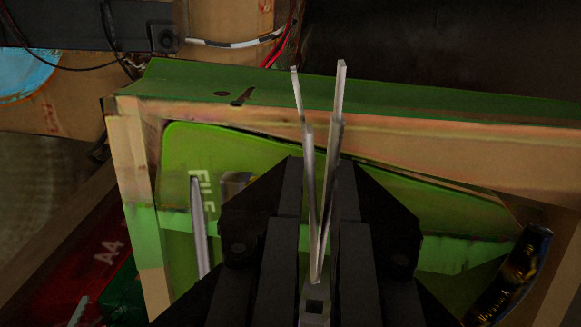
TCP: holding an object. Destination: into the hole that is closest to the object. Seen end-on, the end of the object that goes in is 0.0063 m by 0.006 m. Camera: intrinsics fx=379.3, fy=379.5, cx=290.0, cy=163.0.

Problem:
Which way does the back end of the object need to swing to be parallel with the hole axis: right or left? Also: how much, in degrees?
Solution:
left, 0.6 degrees

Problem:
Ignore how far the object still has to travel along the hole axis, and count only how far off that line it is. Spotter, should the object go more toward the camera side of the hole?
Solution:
No

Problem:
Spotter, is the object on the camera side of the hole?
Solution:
Yes

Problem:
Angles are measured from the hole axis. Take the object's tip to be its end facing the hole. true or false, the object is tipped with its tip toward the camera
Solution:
false

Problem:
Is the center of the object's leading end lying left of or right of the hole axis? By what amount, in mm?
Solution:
left, 0.1 mm

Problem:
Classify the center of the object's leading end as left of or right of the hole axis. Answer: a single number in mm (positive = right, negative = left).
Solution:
-0.1

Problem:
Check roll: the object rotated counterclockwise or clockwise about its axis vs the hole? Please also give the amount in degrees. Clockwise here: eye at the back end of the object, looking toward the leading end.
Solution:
counterclockwise, 10.2 degrees

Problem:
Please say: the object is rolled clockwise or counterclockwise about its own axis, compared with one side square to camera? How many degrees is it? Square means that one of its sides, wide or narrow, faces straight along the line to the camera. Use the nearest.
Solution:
counterclockwise, 7.1 degrees
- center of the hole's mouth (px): (314, 306)
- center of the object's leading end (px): (314, 278)
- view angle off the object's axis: 38.4 degrees
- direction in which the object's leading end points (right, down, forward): [0.00, 0.82, 0.57]
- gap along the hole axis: 19.1 mm
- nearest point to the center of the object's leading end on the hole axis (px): (315, 276)
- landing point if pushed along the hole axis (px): (313, 308)
